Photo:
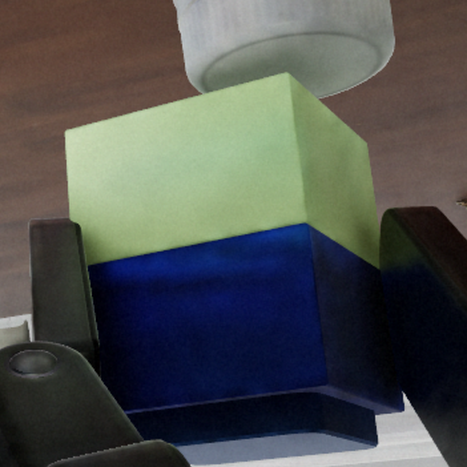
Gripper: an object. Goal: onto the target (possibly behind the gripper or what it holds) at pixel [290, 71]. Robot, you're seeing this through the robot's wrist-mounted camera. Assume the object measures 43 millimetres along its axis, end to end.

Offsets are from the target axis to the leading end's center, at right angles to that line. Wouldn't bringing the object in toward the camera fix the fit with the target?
Yes
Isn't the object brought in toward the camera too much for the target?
No
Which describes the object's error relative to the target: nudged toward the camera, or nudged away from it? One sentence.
It's nudged away from the camera.
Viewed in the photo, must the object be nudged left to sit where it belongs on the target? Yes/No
No
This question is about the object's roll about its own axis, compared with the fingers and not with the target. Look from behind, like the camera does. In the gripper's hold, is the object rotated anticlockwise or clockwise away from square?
It's rotated anticlockwise by 32 degrees.
